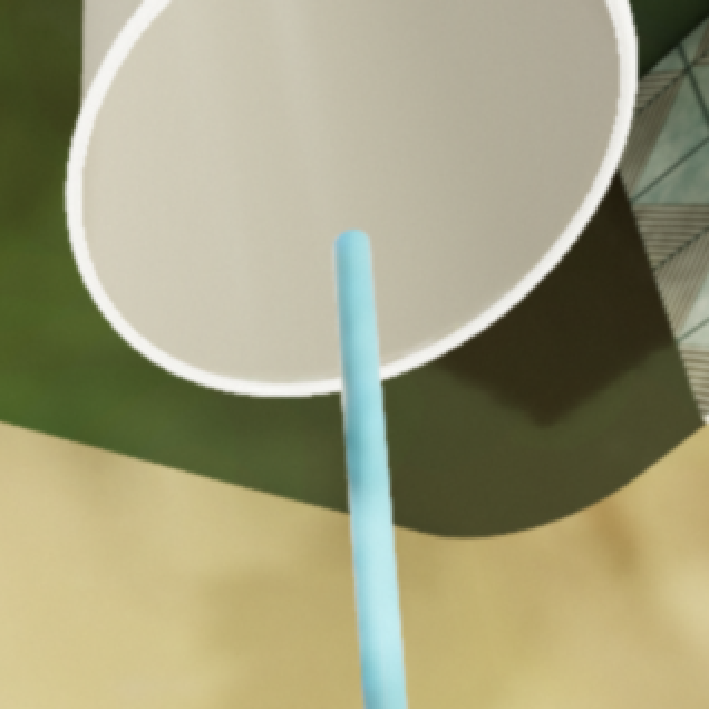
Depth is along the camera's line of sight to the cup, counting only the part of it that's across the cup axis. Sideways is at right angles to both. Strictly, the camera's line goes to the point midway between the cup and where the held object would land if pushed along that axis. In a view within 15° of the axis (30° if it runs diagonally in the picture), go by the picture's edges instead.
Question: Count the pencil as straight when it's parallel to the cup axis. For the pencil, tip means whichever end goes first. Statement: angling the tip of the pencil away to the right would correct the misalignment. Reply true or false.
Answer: false
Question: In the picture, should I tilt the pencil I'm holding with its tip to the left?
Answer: Yes
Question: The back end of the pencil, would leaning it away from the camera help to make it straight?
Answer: No
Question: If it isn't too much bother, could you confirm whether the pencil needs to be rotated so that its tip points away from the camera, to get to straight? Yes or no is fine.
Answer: Yes
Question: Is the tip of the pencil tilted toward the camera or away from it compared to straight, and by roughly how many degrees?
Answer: Toward the camera, 2°
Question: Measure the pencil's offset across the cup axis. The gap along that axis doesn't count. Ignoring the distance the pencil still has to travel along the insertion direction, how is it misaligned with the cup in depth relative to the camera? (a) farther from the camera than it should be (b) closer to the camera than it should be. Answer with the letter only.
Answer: a
